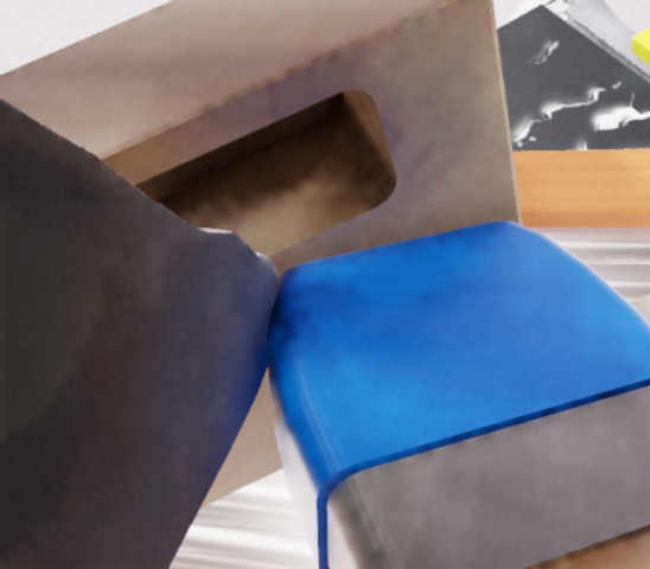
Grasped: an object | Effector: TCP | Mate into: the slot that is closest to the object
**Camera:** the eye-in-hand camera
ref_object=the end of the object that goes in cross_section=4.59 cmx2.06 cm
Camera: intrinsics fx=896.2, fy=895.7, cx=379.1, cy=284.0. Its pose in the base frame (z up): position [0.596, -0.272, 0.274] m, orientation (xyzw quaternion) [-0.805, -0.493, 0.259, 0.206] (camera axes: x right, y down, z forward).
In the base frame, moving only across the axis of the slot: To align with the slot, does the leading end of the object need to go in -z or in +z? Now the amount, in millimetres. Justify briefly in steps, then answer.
Move right ≈ -16.3 mm, along [0.00, 1.00, 0.04]
Move away from the camera ≈ -17.0 mm, along [0.00, 0.04, -1.00]
z: -16.3 × 0.04 + -17.0 × -1.0 = 16.3 mm
Answer: 16.3 mm +z

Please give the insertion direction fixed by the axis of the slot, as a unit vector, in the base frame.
[-1.00, 0.00, 0.00]

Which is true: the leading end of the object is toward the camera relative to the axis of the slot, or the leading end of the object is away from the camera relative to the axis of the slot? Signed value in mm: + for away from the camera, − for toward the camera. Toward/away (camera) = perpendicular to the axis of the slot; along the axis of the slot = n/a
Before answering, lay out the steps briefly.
Leading end at [395, 284], slot at [226, 214]
Gap along the axis ≈ 10.0 mm
Pushed straight in, it lands at [369, 238]
Its miss has a component of 84.3 px away from the camera
Scale that way ≈ 4.95 px/mm
Offset = 84.3 / 4.95 = 17.0 mm
Answer: 17.0

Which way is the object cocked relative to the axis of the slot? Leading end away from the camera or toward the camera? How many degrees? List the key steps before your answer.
Leading end at [395, 284]
30 mm back along its center line: [490, 441]
If it were straight, that would be at [492, 455]
The difference has a component of 11.8 px toward the camera
At about 3.79 px/mm, that's 11.8 / 3.79 = 3.1 mm
Its rear end leans asin(3.1 / 30) = 6° that way, so its leading end points away from the camera
Answer: 6° away

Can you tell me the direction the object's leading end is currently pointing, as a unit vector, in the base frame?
[-0.99, 0.00, -0.10]

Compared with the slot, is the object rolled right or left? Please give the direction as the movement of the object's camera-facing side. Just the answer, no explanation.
right

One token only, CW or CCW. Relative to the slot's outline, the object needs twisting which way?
CCW

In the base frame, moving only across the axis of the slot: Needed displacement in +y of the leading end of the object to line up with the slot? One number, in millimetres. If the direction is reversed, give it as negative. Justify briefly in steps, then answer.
Move right ≈ -16.3 mm, along [0.00, 1.00, 0.04]
Move away from the camera ≈ -17.0 mm, along [0.00, 0.04, -1.00]
y: -16.3 × 1.0 + -17.0 × 0.04 = -17.0 mm
Answer: -17.0
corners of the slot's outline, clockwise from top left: [18, 237], [369, 79], [401, 195], [99, 335]
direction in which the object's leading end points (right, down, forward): [-0.36, -0.62, 0.70]
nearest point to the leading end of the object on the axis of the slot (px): [248, 265]
